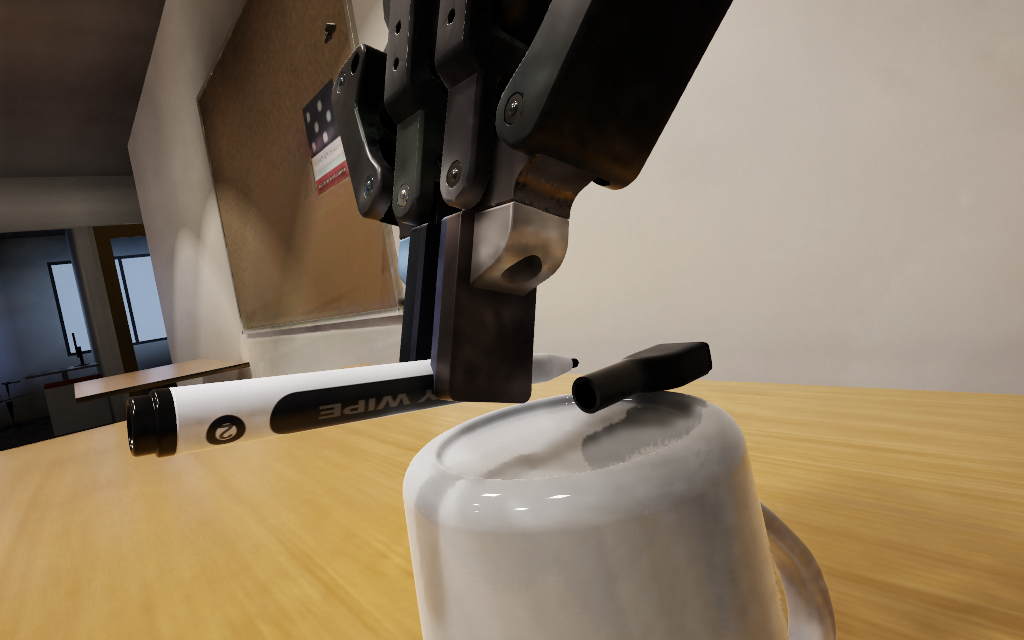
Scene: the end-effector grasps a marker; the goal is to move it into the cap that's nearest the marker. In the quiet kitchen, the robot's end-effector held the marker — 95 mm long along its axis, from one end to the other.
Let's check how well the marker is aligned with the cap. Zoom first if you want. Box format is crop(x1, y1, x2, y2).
crop(510, 300, 650, 440)
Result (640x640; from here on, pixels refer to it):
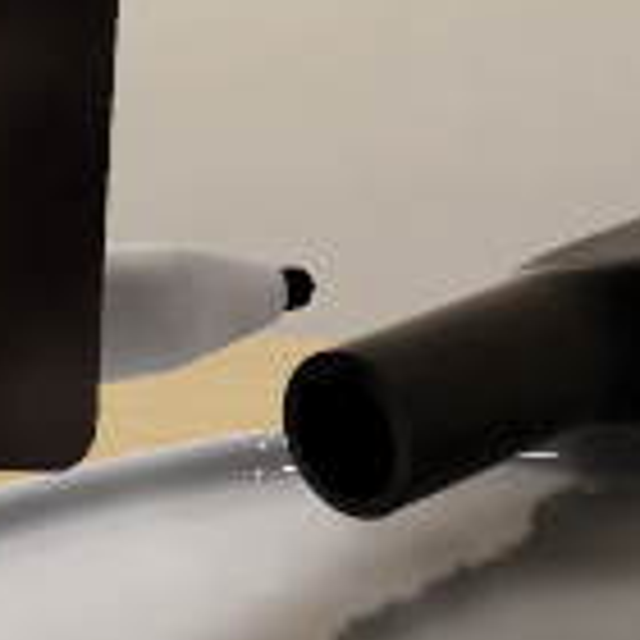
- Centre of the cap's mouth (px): (344,436)
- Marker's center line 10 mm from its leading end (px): (184,303)
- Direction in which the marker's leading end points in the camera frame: [0.78, -0.05, 0.63]

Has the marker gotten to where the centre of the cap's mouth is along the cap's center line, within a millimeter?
Yes
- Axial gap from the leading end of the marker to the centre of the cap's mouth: 0.0 mm
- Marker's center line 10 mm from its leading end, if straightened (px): (191,329)
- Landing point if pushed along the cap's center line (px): (316,284)

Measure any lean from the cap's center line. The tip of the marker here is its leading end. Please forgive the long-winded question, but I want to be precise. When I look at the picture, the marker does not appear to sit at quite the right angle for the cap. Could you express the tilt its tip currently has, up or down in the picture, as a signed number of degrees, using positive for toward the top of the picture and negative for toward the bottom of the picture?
-8.0°

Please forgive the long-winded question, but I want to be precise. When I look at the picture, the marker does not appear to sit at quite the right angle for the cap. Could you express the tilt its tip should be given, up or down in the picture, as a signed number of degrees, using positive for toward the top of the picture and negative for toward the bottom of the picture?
+8.0°
